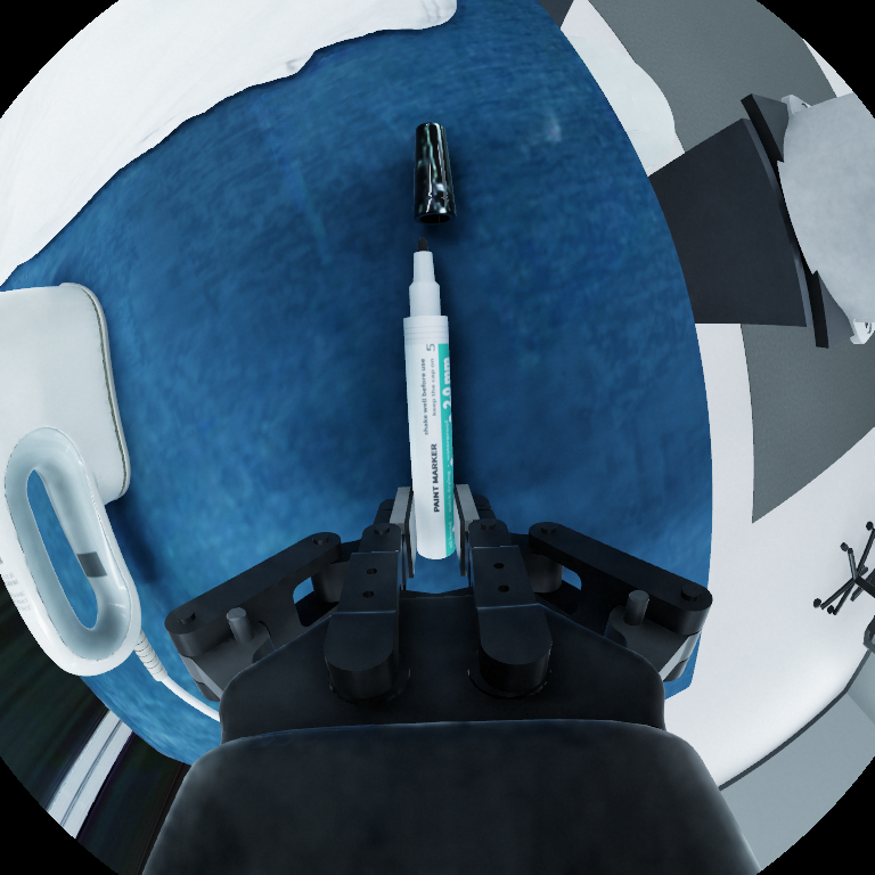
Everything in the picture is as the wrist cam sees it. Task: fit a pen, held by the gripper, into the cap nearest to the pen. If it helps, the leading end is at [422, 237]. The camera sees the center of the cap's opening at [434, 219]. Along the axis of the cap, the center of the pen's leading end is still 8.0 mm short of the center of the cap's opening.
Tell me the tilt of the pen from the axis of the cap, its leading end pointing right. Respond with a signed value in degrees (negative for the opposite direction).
0.4
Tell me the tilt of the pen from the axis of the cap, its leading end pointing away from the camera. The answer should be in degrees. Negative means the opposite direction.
1.2
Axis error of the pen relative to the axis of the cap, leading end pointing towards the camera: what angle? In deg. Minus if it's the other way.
-1.2
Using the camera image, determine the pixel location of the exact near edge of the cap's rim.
[434, 214]
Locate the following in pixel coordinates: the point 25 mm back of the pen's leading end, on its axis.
[424, 300]
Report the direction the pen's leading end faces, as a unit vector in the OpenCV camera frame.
[-0.04, -0.97, -0.23]
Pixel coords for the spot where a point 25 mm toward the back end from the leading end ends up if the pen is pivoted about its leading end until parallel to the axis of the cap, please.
[425, 300]
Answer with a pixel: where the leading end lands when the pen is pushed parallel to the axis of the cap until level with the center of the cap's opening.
[421, 218]
